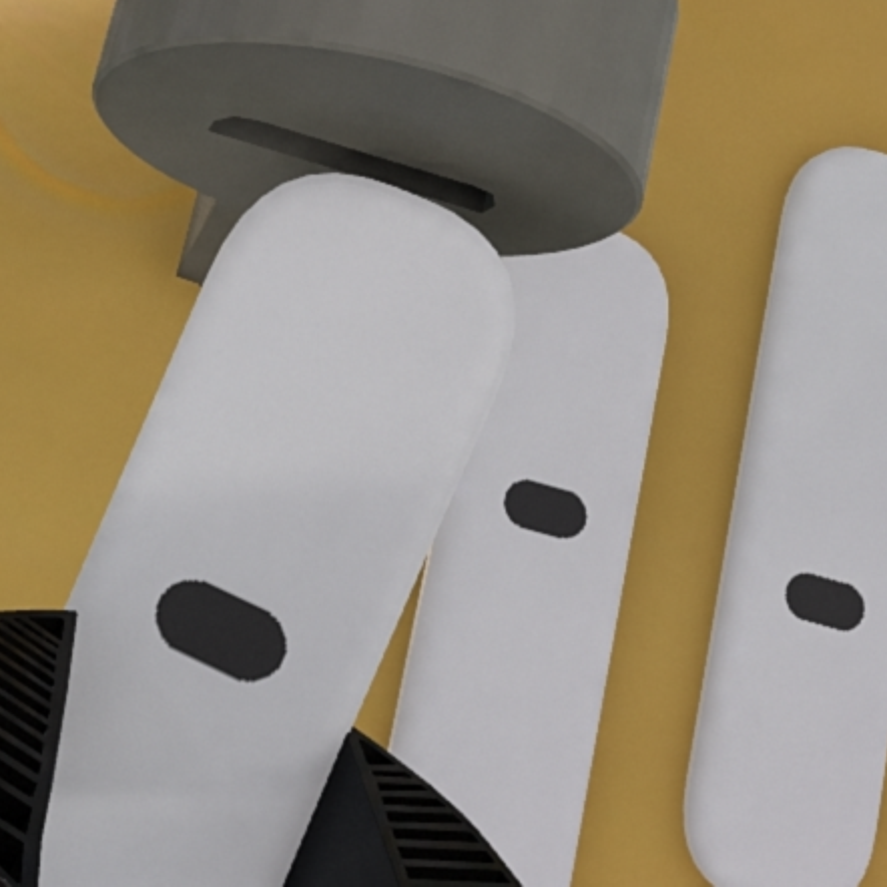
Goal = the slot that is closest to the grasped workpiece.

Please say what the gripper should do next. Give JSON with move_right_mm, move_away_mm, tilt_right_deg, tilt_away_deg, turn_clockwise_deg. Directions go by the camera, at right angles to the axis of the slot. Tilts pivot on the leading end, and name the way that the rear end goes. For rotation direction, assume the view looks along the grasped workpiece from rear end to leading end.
{"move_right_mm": -7.6, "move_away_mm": 15.4, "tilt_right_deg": 10, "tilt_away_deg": -12, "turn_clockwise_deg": 15}
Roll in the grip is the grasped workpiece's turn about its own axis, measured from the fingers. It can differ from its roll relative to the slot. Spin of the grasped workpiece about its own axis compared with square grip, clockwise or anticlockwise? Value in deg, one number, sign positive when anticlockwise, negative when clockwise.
18
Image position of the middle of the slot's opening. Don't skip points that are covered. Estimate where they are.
(356, 163)
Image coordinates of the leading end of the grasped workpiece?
(410, 193)
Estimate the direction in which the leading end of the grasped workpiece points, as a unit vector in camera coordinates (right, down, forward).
[0.39, -0.92, -0.03]
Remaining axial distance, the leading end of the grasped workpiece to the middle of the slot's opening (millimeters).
8 mm
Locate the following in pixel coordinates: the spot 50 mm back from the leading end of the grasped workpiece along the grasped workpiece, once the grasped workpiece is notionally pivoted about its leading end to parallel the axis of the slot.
(321, 588)
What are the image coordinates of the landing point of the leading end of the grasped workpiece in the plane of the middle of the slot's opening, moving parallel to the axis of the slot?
(423, 135)
